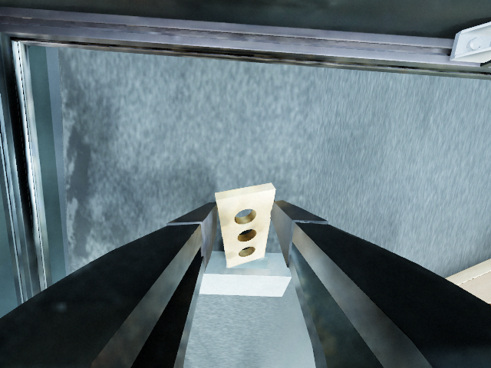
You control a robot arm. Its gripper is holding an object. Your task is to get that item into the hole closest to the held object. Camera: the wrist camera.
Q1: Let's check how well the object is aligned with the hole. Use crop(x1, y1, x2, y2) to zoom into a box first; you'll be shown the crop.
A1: crop(160, 150, 300, 290)
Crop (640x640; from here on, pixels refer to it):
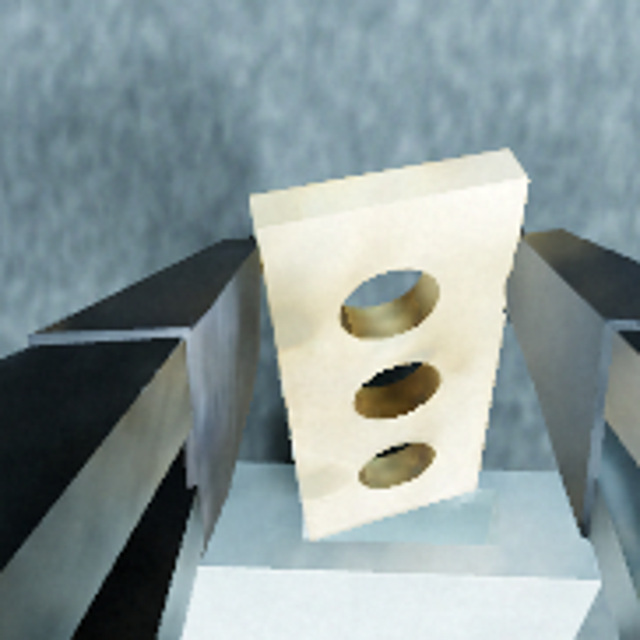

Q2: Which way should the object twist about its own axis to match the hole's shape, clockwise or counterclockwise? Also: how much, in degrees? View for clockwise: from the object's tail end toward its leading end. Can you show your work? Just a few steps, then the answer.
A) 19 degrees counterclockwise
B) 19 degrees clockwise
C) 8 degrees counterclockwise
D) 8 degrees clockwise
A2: Across its leading end, its midline runs from x=306, y=524 to x=469, y=475
Matched to the hole, that would run from x=305, y=497 to x=475, y=502
So it's rolled about 19° counterclockwise
So: B

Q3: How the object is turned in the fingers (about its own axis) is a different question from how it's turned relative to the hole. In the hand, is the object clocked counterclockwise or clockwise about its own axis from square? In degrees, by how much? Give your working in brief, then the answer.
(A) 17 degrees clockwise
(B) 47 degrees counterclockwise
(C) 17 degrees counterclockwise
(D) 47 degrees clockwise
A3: Across its leading end, its midline runs from x=306, y=524 to x=469, y=475
Square in the fingers, that would run from x=304, y=500 to x=475, y=499
So it's rolled about 17° counterclockwise
So: C

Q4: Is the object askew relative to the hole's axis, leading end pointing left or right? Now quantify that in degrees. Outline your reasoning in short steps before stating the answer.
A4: Leading end at x=390, y=499
50 mm back along its center line: x=391, y=308
If it were straight, that would be at x=392, y=320
The difference has a component of 0.6 px left
At about 8.05 px/mm, that's 0.6 / 8.05 = 0.1 mm
Its tail end leans asin(0.1 / 50) = 0° that way
So: 0 degrees

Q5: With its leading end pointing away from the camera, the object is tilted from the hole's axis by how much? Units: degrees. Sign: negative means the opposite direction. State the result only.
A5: -2

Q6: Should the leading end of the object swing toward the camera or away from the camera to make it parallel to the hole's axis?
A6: away

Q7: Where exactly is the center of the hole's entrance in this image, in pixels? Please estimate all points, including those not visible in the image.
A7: x=401, y=513

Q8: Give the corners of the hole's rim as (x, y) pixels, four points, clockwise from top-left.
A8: x=308, y=482, x=497, y=488, x=501, y=545, x=302, y=539

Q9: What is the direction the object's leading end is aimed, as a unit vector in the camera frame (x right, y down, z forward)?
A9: [0.00, 0.76, 0.65]

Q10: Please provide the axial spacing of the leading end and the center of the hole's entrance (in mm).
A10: 5.1

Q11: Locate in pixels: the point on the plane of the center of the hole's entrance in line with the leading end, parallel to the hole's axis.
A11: x=389, y=513

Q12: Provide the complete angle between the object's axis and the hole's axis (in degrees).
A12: 2
